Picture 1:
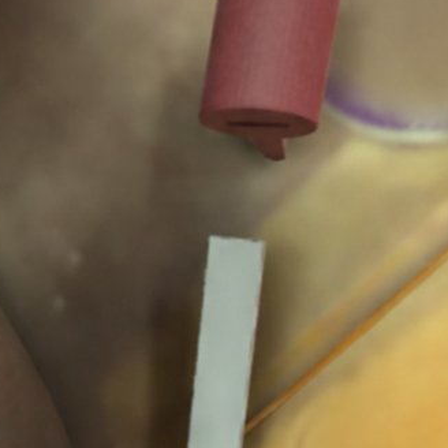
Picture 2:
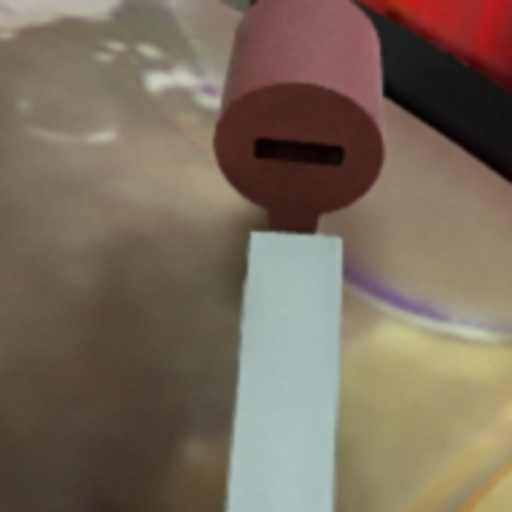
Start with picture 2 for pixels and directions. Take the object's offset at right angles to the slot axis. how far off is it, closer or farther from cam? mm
closer, 2.2 mm
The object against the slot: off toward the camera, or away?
toward the camera
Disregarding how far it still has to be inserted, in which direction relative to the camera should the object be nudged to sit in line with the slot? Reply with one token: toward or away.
away
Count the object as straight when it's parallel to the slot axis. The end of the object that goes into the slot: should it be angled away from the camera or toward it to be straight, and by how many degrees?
Away from the camera, 9°
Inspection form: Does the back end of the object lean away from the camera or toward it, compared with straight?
The back end leans 9° away from the camera.
